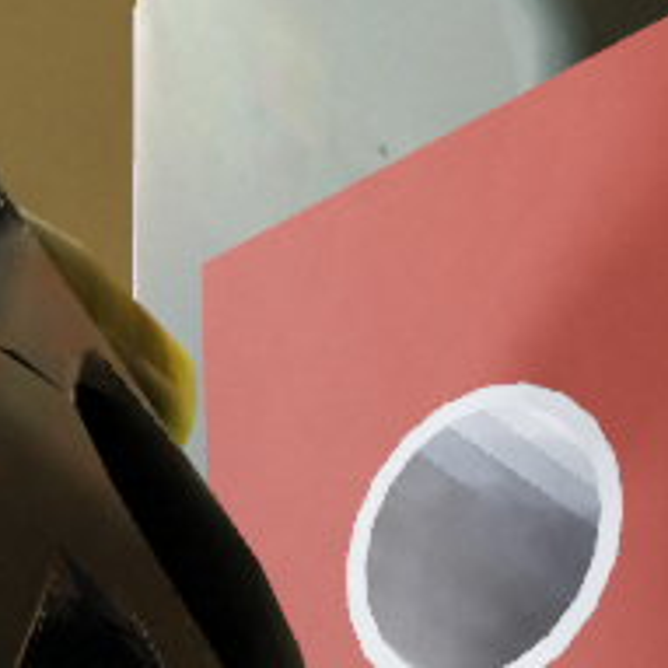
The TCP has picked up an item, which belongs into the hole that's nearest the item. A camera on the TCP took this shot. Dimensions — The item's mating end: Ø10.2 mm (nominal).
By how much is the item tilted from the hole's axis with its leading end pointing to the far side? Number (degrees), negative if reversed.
0

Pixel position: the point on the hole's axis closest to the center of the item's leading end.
(200, 348)

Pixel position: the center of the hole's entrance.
(478, 538)

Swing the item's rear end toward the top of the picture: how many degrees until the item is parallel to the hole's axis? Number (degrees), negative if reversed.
1

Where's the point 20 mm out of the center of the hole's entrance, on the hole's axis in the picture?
(136, 304)

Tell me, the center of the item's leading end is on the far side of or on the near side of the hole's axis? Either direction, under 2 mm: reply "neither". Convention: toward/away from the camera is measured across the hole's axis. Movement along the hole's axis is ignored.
neither

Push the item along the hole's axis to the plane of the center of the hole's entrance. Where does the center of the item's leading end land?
(402, 611)

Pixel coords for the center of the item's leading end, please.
(123, 427)

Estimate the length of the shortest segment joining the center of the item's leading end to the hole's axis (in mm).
4.5
